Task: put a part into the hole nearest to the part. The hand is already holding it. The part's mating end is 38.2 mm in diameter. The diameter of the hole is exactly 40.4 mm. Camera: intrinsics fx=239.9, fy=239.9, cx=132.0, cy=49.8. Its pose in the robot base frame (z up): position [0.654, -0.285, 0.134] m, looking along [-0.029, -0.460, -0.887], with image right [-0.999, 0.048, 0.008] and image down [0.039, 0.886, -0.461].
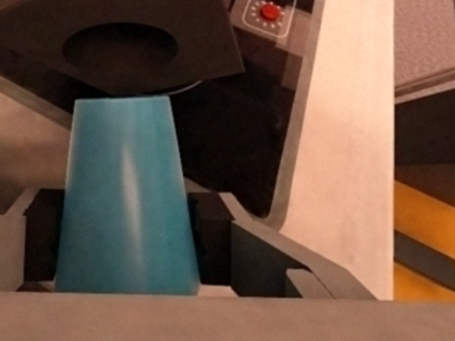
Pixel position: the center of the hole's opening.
[120, 54]
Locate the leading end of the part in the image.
[122, 97]
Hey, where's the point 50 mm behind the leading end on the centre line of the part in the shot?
[127, 264]
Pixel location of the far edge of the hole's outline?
[121, 75]
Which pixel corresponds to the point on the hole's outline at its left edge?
[63, 56]
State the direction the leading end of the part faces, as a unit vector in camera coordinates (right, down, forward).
[-0.04, -0.98, 0.19]
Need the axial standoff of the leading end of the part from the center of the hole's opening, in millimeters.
14.3 mm
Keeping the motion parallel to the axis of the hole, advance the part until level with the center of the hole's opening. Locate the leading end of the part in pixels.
[121, 60]
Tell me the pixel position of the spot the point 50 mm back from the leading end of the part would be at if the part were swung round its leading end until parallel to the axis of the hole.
[128, 294]
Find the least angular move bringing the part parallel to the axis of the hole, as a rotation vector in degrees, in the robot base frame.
[17, 0, 0]
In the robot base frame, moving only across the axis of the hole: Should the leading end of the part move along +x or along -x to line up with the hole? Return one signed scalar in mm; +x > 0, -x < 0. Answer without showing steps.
0.0
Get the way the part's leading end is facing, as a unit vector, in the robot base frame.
[-0.01, -0.96, 0.29]
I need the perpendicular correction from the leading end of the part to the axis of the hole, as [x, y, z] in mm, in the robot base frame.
[0.0, 0.0, 4.6]
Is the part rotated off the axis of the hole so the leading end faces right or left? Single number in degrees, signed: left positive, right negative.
0
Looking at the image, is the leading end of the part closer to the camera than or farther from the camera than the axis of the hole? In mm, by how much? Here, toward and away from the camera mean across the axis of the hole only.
Farther, 4.6 mm
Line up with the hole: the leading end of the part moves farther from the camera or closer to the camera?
Closer
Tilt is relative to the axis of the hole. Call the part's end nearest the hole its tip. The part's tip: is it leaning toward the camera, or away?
toward
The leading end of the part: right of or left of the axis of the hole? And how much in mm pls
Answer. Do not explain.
Right, 0.1 mm
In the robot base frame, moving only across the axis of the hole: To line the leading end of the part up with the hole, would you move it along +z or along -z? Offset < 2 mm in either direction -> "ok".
+z
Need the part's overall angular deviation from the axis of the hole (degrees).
17 degrees
